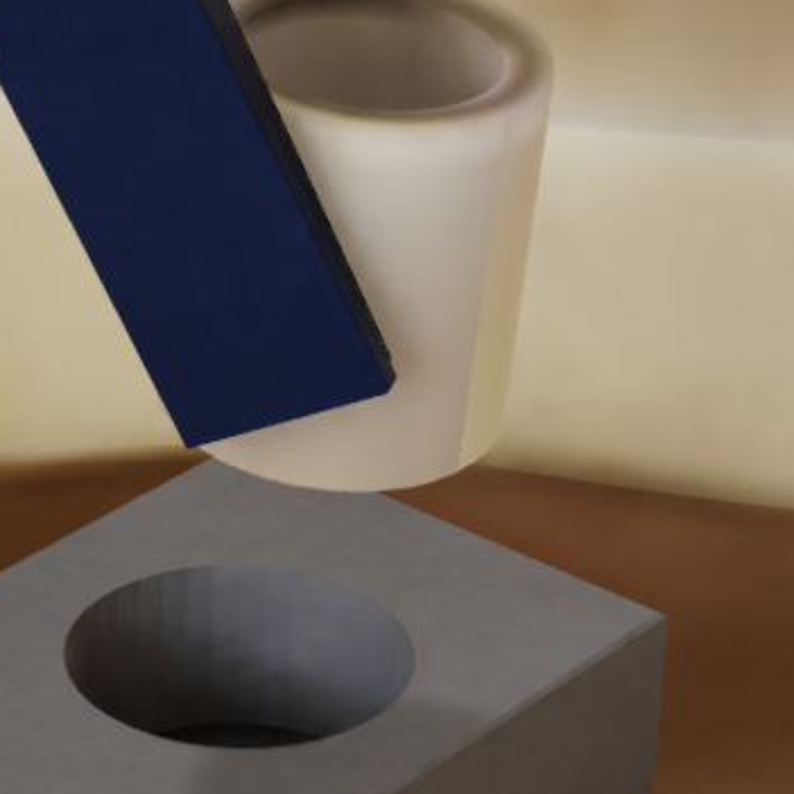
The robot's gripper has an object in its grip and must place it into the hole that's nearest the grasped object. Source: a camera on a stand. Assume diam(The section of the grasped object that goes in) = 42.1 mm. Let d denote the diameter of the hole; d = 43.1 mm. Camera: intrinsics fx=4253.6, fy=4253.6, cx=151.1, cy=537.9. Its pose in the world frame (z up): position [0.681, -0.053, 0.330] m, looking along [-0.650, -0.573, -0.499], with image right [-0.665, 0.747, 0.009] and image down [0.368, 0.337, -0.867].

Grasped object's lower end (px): (329, 402)
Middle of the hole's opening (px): (239, 653)
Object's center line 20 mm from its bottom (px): (346, 257)
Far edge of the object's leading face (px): (330, 317)
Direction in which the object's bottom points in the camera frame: [-0.08, 0.84, 0.53]
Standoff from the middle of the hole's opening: 31.7 mm
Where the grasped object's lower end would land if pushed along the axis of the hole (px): (321, 628)

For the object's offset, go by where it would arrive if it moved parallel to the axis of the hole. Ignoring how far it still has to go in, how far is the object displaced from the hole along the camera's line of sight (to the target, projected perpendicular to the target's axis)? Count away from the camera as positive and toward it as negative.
+6.6 mm

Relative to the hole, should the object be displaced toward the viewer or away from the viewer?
Toward the viewer

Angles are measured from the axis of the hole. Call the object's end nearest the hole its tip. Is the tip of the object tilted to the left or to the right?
The tip is tilted to the left.

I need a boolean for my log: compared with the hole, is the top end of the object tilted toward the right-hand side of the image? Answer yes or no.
yes

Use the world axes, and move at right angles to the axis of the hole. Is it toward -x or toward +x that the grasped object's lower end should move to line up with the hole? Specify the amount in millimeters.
11.5 mm +x

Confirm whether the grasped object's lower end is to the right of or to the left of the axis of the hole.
Right

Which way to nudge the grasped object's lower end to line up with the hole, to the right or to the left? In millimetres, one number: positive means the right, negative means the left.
-10.1

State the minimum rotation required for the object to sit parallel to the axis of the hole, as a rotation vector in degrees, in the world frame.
[5, 1, 0]

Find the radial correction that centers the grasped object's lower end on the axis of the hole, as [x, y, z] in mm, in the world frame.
[11.5, -3.6, 0.0]

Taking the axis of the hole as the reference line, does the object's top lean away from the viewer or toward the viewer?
Toward

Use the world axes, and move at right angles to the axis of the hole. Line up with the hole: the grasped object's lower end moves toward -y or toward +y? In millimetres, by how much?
3.6 mm -y
